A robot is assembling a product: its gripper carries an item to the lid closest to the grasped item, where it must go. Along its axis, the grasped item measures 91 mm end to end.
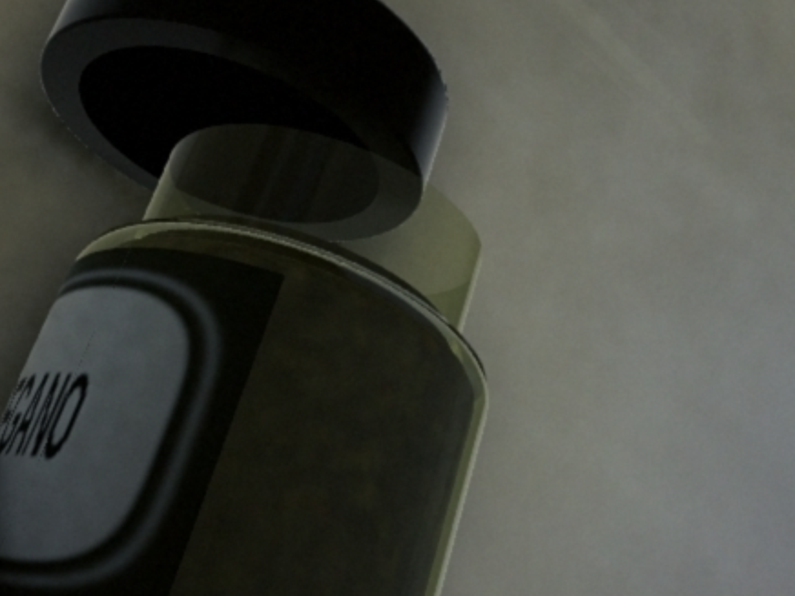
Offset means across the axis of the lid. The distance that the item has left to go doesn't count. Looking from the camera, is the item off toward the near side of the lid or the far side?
Near side
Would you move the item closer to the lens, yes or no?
No
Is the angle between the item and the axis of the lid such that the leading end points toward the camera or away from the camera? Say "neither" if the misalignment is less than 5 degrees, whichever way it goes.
neither
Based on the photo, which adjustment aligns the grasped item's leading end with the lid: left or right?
left
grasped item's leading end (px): (322, 217)
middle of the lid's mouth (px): (227, 142)
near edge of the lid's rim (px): (248, 65)
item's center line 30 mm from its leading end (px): (226, 487)
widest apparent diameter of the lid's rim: 319 px
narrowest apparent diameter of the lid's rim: 142 px
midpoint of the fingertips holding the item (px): (157, 595)
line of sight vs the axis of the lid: 63.7 degrees
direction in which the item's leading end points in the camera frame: [0.31, -0.83, 0.46]
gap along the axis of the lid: 6.1 mm
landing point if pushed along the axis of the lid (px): (339, 168)
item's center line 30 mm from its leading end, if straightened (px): (227, 488)
